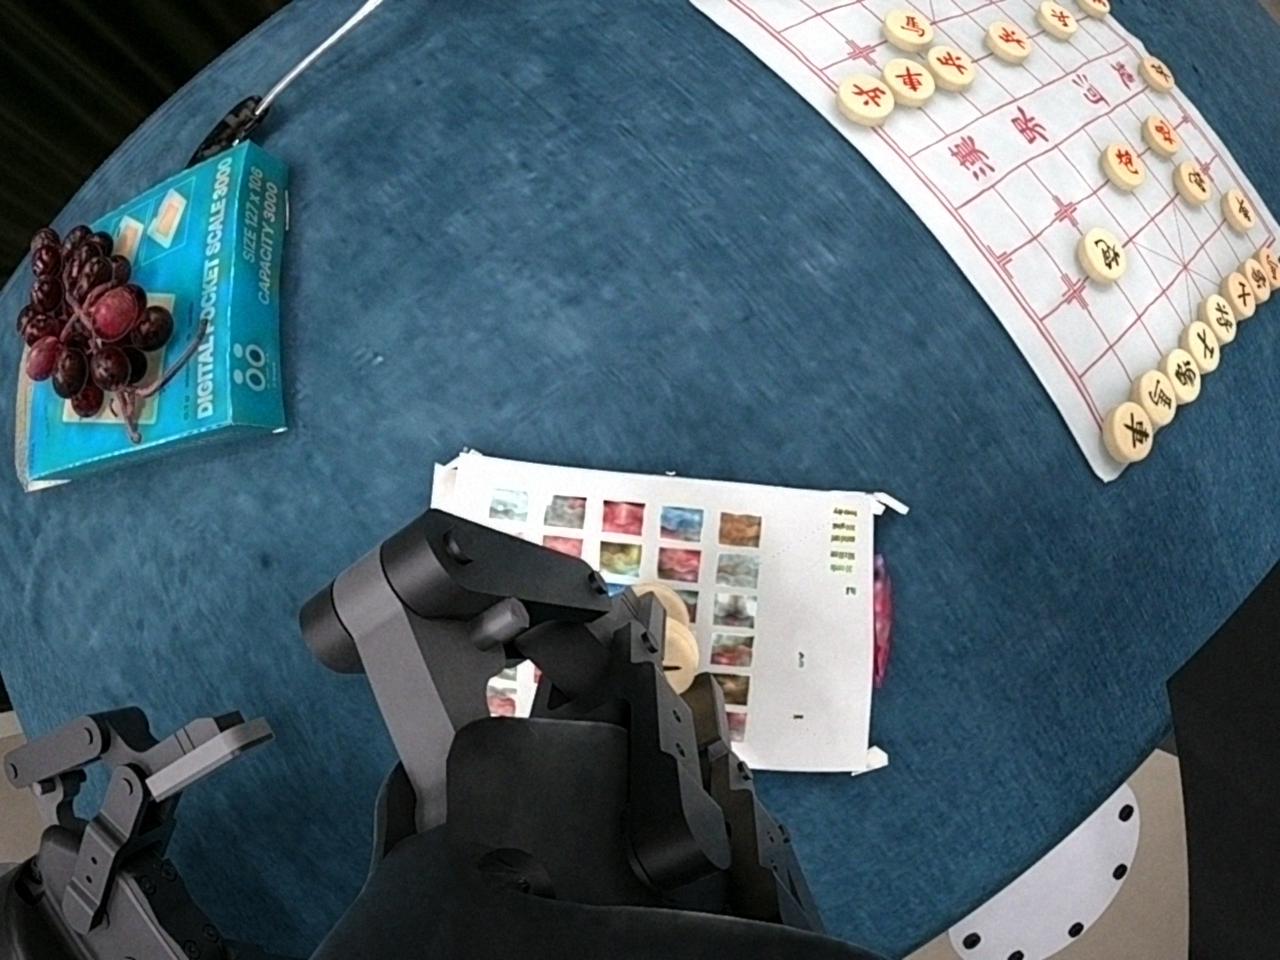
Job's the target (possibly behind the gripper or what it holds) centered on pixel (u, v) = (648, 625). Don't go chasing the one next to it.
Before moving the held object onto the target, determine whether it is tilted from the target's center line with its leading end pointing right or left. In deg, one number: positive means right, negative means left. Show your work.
Leading end at [656, 650]
10 mm back along its center line: [650, 667]
If it were straight, that would be at [655, 656]
The difference has a component of 5.8 px left
At about 3.56 px/mm, that's 5.8 / 3.56 = 1.6 mm
Its tail end leans asin(1.6 / 10) = 9° that way, so its leading end points right
So: 9
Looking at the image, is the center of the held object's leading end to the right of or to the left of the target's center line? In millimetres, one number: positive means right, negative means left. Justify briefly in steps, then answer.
Leading end at [656, 650], target at [648, 625]
Gap along the axis ≈ 6.6 mm
Pushed straight on, it lands at [657, 646]
Its miss has a component of 9.0 px right
Scale that way ≈ 3.26 px/mm
Offset = 9.0 / 3.26 = 2.8 mm
So: 2.8
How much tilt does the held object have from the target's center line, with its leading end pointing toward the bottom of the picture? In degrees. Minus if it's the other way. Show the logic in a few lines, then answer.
Leading end at [656, 650]
10 mm back along its center line: [650, 667]
If it were straight, that would be at [655, 656]
The difference has a component of 10.9 px toward the bottom of the picture
At about 3.43 px/mm, that's 10.9 / 3.43 = 3.2 mm
Its tail end leans asin(3.2 / 10) = 19° that way, so its leading end points toward the top of the picture
So: -19
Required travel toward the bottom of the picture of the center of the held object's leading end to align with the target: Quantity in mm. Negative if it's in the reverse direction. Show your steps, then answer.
Leading end at [656, 650], target at [648, 625]
Gap along the axis ≈ 6.6 mm
Pushed straight on, it lands at [657, 646]
Its miss has a component of 20.3 px toward the bottom of the picture
Scale that way ≈ 3.18 px/mm
Offset = 20.3 / 3.18 = 6.4 mm
So: -6.4
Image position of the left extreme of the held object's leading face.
[615, 646]
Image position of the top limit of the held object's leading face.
[654, 612]
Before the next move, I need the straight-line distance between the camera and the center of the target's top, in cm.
18.8 cm
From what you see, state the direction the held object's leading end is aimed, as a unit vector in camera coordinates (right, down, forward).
[0.21, -0.24, 0.95]
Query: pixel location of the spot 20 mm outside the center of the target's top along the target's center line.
[645, 636]
